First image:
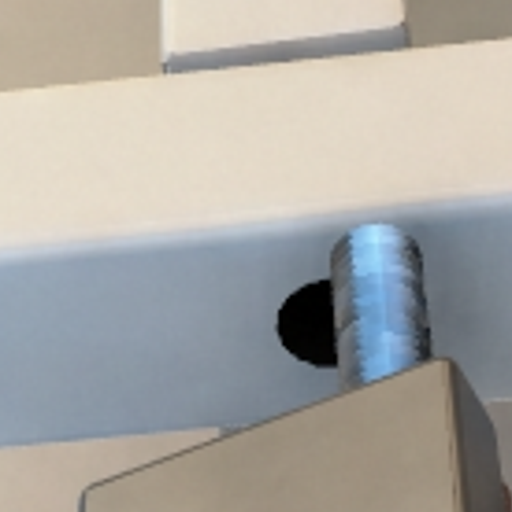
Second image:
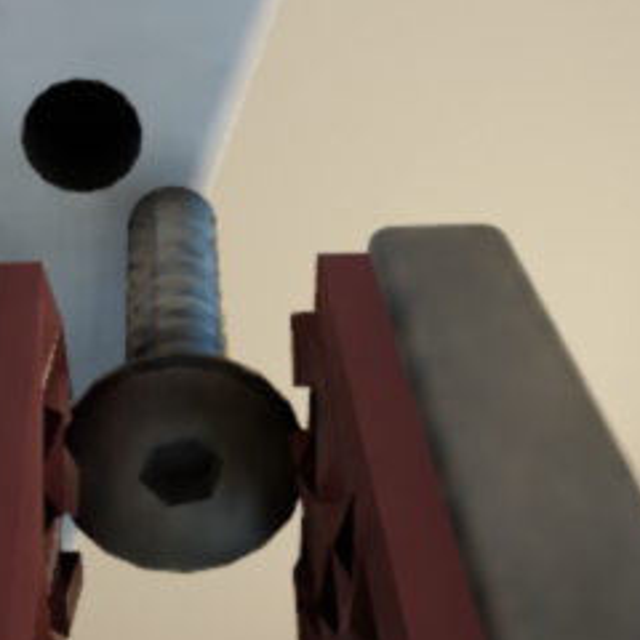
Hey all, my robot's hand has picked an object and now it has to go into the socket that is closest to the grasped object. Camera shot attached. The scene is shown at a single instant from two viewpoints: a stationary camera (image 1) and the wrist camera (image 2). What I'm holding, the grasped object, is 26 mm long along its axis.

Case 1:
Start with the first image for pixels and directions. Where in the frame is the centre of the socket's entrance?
[335, 323]
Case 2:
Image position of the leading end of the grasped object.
[375, 252]
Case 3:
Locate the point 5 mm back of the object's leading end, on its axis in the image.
[381, 314]
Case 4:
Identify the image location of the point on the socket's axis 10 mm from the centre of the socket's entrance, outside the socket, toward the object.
[345, 447]
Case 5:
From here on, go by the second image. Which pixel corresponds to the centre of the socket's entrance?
[81, 136]
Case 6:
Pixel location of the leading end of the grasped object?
[172, 223]
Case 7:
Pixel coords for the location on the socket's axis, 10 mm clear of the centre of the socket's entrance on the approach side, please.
[76, 210]
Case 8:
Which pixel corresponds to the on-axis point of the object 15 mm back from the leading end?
[177, 351]
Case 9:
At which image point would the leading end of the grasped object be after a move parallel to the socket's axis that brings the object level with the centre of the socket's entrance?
[171, 211]
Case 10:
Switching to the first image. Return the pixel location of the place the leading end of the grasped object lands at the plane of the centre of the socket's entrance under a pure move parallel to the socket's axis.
[373, 233]
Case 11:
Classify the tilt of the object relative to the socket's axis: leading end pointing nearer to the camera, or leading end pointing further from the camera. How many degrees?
0.5° nearer
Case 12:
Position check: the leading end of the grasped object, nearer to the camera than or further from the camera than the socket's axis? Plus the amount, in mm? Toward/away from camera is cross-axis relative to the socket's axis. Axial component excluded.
6.0 mm nearer
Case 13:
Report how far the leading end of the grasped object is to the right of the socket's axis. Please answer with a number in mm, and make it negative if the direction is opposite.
+2.4
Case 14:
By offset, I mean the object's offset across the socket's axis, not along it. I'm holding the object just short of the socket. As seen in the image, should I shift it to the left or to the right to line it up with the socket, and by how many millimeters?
To the left, 2.4 mm
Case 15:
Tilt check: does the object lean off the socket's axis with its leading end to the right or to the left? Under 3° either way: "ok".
ok
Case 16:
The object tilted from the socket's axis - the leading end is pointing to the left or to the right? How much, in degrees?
0.2° right
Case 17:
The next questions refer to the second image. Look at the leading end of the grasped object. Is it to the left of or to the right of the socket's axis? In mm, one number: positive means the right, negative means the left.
+4.8
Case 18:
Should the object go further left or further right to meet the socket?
left
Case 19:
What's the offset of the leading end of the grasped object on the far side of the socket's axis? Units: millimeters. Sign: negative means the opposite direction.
+4.3
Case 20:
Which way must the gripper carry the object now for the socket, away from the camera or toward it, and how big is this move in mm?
Toward the camera, 4.3 mm.
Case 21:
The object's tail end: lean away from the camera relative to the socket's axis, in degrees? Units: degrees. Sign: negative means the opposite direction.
-0.4
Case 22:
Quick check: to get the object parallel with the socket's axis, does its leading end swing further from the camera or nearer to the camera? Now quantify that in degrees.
0.4° nearer
